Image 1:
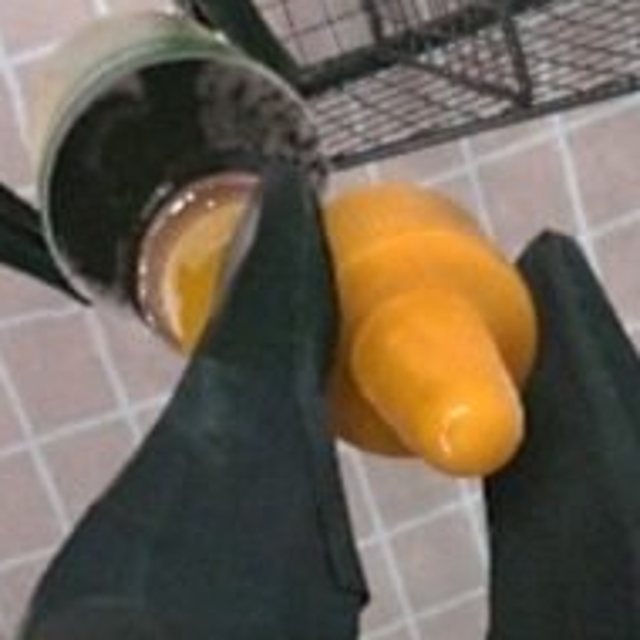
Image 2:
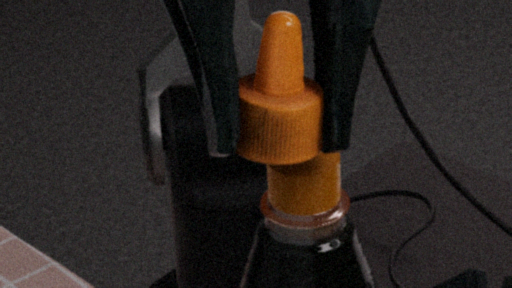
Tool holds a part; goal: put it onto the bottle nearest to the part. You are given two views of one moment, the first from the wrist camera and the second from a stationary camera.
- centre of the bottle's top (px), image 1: (269, 316)
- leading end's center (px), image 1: (386, 297)
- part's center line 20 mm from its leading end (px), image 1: (419, 352)
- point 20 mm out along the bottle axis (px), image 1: (304, 366)
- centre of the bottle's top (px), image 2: (303, 157)
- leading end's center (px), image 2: (275, 143)
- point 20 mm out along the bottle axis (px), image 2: (301, 106)
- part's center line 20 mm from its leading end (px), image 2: (278, 88)
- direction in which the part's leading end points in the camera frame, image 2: [-0.06, 0.89, 0.46]
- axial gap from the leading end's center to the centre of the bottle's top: 12 mm
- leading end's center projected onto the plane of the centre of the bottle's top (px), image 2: (276, 174)
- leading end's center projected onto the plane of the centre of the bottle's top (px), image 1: (359, 271)
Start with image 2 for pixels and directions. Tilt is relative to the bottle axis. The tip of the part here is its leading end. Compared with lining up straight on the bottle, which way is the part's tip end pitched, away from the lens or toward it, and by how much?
Toward the lens, 4°
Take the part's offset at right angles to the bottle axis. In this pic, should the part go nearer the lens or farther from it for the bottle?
Farther
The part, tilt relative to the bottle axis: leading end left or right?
left
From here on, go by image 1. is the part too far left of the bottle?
no
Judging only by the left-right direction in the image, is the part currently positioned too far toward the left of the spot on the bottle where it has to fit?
No
